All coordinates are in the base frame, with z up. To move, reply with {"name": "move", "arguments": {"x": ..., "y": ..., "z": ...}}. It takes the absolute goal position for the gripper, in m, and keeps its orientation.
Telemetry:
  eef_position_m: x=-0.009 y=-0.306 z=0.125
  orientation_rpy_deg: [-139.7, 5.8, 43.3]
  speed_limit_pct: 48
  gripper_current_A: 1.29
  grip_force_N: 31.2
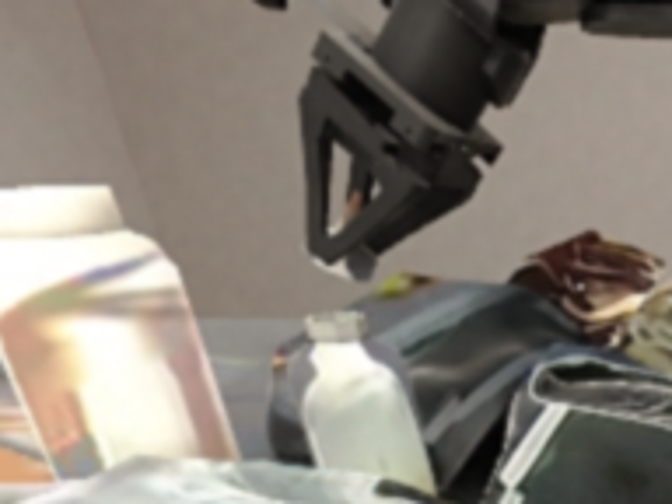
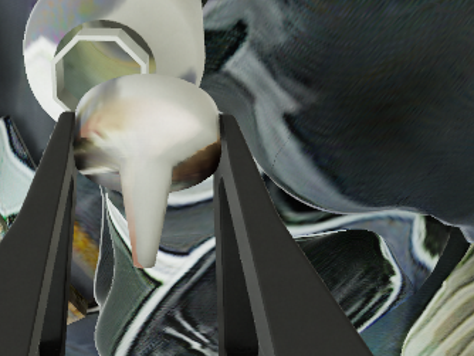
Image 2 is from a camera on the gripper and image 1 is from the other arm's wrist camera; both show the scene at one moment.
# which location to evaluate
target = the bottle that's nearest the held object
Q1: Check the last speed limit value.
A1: 48%
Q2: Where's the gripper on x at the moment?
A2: -0.009 m
